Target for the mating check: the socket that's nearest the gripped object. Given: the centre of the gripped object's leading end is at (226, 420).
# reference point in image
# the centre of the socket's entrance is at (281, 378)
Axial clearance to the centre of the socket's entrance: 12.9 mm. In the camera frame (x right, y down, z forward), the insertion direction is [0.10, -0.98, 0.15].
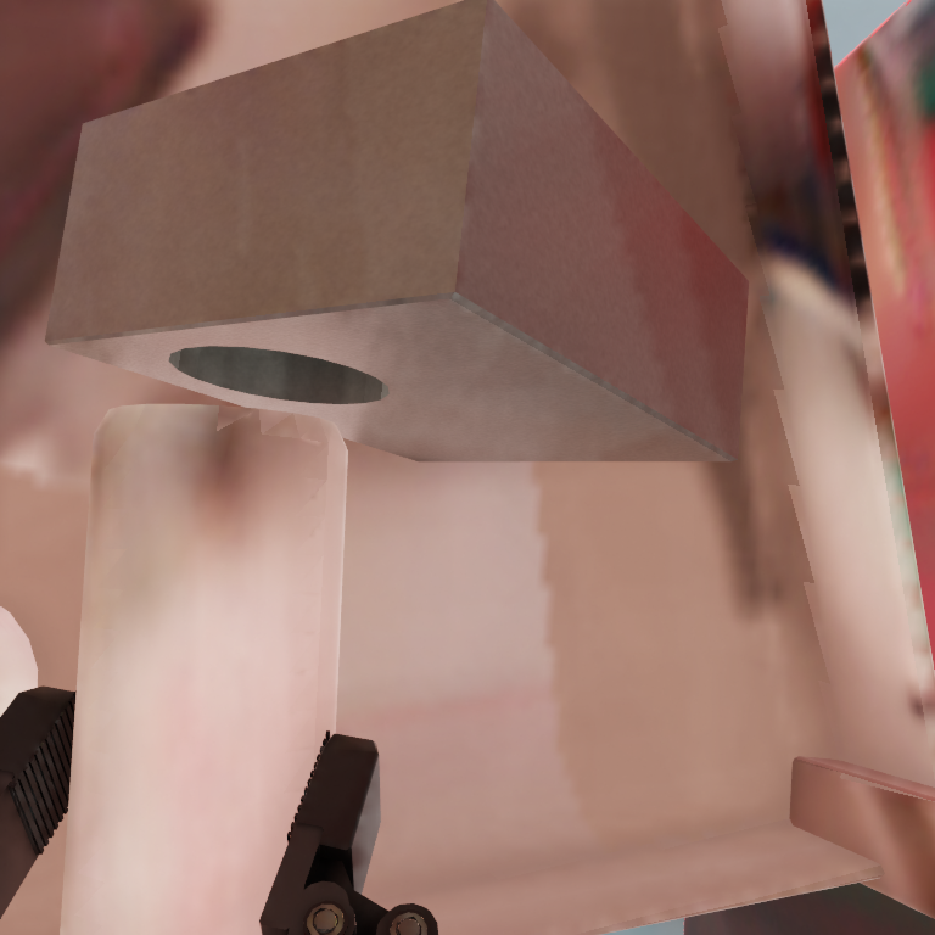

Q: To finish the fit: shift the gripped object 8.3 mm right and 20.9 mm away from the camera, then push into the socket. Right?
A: Not yet. Swing the gripped object's rear end 4.8° left and 3.0° toward the camera, pivoting on its leading end. Then make that move, and push it straight in.
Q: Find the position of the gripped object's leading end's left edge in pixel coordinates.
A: (104, 412)
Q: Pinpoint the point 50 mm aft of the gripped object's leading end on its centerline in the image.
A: (209, 735)
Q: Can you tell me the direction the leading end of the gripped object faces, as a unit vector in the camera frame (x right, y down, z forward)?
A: [0.03, -1.00, 0.08]
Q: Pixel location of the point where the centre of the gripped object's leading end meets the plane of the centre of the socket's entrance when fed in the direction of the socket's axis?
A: (237, 343)
